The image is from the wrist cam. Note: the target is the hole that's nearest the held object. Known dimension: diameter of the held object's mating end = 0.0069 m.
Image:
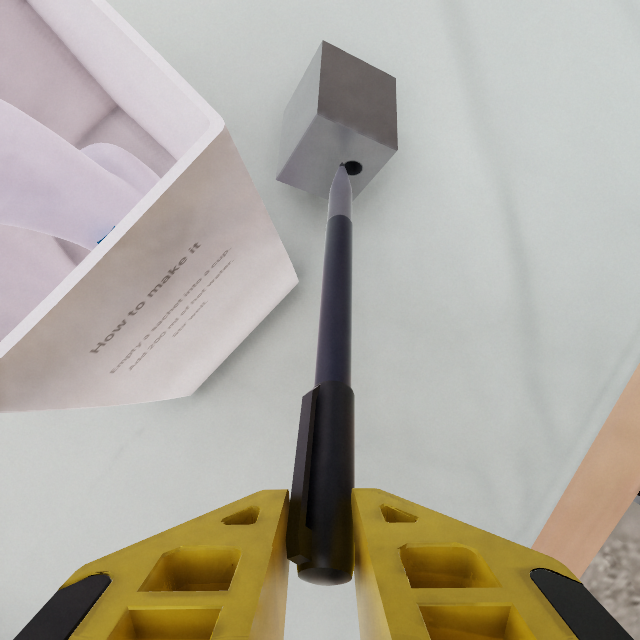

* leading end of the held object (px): (342,163)
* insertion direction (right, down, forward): [0.05, -0.89, 0.45]
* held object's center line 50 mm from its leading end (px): (338,241)
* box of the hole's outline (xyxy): [342, 161, 362, 175]
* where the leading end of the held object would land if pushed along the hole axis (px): (342,157)
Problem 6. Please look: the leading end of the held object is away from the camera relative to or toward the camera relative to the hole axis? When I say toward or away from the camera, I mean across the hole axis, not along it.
toward
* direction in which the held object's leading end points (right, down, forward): [0.06, -0.71, 0.70]
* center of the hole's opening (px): (352,168)
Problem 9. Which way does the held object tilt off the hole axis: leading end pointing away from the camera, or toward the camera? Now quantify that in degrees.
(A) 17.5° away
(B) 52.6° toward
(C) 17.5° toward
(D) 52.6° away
A
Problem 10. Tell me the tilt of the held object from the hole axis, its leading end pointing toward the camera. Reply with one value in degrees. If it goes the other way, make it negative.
-17.5
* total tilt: 17.5°
